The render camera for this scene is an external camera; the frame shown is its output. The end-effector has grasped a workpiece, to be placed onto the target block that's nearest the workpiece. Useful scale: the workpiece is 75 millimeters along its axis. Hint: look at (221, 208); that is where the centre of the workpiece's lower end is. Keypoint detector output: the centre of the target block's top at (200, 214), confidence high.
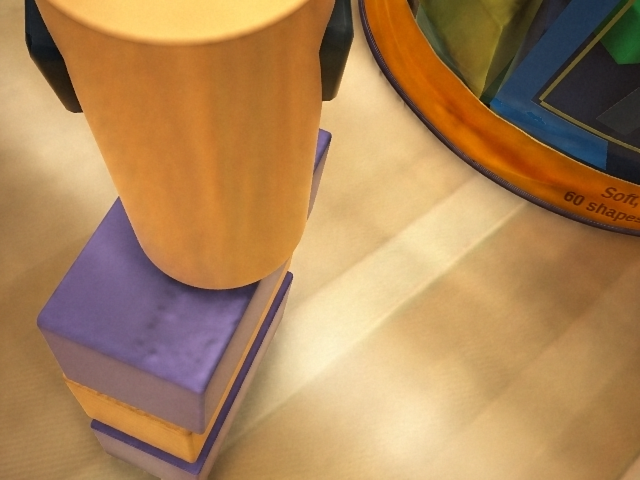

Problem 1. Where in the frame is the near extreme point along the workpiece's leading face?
(223, 290)

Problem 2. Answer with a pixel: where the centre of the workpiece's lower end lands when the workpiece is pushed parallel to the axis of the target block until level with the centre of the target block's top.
(221, 228)

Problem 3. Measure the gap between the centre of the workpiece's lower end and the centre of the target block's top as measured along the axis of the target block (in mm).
9.2

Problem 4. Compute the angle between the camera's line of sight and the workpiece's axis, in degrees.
27

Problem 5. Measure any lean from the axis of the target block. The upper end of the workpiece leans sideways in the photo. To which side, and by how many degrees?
Left, 4°

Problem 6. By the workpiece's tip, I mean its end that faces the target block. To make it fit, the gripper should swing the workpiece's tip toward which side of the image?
Left

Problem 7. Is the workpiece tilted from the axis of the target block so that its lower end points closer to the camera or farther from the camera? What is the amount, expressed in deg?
5 degrees farther

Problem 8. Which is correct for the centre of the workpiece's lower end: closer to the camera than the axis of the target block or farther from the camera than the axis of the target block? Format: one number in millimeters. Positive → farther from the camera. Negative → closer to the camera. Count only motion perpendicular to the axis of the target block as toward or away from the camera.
-3.9

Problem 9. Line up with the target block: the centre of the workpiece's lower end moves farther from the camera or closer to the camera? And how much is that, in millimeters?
3.9 mm farther

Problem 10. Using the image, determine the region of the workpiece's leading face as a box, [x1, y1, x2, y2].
[133, 134, 307, 290]
